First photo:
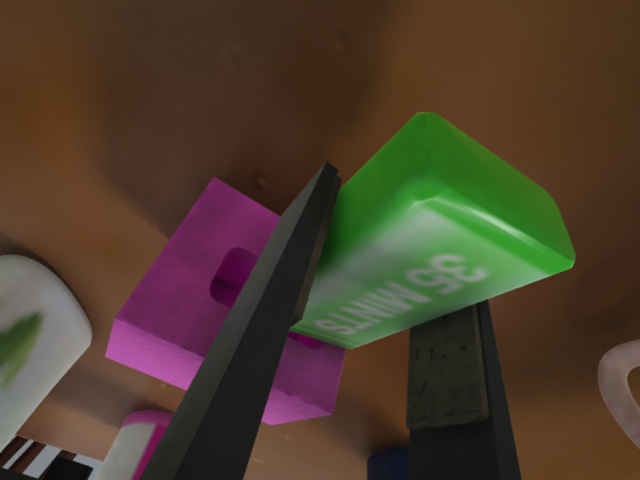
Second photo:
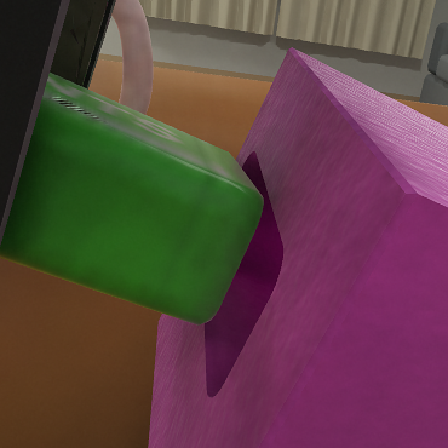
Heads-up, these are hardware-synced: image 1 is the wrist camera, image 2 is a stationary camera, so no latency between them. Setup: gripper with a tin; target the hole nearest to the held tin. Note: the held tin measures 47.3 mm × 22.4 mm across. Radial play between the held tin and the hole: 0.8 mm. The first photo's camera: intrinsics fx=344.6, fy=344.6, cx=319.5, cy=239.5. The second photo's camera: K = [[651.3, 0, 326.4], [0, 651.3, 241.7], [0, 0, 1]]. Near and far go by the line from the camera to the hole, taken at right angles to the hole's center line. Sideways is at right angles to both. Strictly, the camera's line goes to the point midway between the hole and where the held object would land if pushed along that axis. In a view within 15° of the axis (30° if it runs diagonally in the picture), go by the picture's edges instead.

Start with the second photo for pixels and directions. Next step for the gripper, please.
Roll the tin 10° clockwise, as seen from its back end. Shift the tin 3 mm down in the image and 13 mm toward the camera. Then push it straight in.
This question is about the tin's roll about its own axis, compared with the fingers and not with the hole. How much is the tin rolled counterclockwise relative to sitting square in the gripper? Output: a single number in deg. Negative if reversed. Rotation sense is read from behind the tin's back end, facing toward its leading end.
10
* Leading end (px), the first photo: (308, 308)
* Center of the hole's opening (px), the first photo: (277, 297)
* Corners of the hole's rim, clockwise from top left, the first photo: (232, 242), (336, 300), (323, 354), (203, 295)
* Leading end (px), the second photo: (222, 229)
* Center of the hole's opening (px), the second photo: (234, 255)
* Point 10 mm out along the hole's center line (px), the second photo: (174, 233)
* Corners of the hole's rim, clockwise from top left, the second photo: (253, 143), (288, 263), (207, 414), (201, 250)
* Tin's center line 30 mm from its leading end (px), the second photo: (51, 160)
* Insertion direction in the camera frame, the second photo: [0.87, 0.35, 0.35]
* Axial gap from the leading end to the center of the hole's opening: 1 mm
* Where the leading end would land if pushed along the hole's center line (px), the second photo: (226, 230)
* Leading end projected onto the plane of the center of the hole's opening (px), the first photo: (307, 309)
